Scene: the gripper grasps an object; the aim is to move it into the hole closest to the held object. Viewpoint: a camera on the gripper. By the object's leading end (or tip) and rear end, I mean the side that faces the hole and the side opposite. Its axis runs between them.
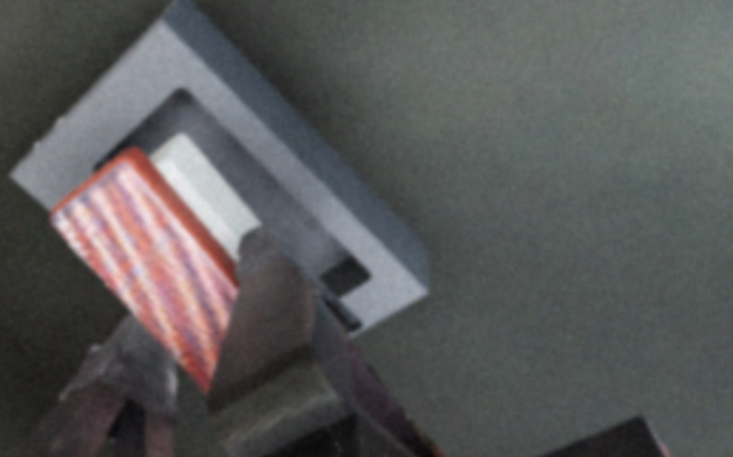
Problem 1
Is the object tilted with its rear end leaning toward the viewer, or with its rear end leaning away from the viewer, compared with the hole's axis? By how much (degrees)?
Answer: toward, 8°
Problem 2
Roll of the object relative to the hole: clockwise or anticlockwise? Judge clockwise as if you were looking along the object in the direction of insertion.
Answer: clockwise
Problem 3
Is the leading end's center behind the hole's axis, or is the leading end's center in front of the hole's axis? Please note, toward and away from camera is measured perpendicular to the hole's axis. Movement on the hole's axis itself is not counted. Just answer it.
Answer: behind
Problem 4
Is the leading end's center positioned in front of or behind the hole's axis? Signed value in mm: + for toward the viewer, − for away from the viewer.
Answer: -8.1
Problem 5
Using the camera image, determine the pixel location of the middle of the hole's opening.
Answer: (232, 223)
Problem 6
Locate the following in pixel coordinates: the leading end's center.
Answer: (220, 266)
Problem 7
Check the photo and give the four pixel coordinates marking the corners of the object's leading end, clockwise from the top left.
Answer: (88, 203), (183, 128), (352, 328), (253, 386)
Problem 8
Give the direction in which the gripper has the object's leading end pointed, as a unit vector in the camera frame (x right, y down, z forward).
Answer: [0.17, -0.42, 0.89]
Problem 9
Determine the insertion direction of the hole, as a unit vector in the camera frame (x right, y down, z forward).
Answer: [0.20, -0.54, 0.82]
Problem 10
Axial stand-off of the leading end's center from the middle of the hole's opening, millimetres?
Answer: 9.0 mm
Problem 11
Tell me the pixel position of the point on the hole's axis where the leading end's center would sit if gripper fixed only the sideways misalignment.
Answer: (226, 242)
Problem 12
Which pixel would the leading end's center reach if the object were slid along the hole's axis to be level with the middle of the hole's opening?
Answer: (227, 247)
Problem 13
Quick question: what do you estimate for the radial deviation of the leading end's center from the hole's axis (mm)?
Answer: 8.2 mm
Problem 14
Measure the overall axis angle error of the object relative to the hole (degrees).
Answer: 8°
